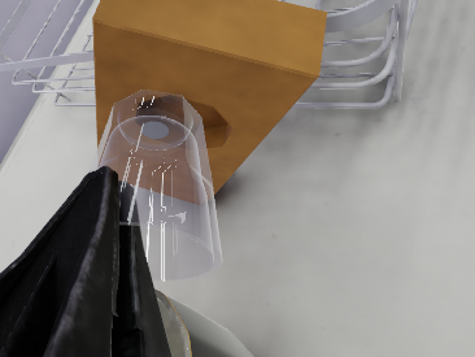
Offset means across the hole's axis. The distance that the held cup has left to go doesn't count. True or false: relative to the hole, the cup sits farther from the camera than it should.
False
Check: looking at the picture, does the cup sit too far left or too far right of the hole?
Too far left
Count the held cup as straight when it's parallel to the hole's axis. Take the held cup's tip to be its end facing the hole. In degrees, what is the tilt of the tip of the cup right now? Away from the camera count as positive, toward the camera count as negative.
+11°
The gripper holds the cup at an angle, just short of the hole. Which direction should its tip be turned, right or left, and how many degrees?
Right, 9 degrees
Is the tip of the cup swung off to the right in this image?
No.
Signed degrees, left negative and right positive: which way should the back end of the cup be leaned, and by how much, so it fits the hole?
-9°
